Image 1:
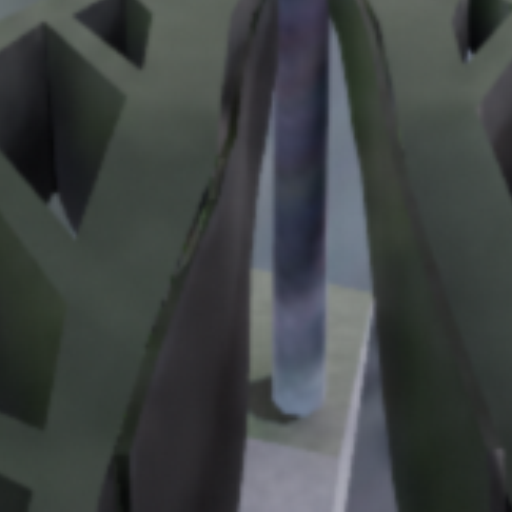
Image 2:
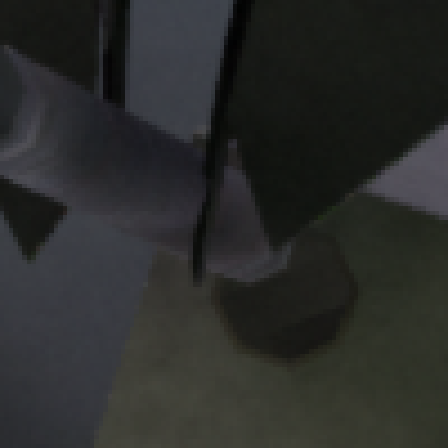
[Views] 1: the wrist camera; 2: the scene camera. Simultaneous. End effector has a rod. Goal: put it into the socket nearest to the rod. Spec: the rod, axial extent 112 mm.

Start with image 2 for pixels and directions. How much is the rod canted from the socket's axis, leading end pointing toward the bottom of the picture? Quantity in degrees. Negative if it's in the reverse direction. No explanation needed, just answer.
7.7

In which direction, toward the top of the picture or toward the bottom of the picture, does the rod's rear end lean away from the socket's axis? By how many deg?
up, 7.7 degrees

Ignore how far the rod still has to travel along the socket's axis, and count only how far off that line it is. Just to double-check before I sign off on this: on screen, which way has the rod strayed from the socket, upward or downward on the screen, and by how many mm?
Upward, 3.1 mm

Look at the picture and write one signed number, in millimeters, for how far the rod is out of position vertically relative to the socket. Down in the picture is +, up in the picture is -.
-3.1 mm

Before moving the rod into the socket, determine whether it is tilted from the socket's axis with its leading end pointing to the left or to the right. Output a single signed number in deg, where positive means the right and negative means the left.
-7.5

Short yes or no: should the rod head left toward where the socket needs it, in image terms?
No

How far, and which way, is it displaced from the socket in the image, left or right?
1.3 mm left
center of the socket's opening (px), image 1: (277, 399)
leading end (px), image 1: (299, 395)
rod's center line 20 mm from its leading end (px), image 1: (301, 200)
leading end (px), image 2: (246, 232)
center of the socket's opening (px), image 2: (284, 293)
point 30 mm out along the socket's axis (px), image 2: (131, 352)
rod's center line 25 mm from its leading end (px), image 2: (192, 206)
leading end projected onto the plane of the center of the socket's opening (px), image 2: (259, 227)
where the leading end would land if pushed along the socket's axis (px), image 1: (295, 422)

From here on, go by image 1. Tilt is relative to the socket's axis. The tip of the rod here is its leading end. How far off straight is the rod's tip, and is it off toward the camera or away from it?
9.1°, away from the camera
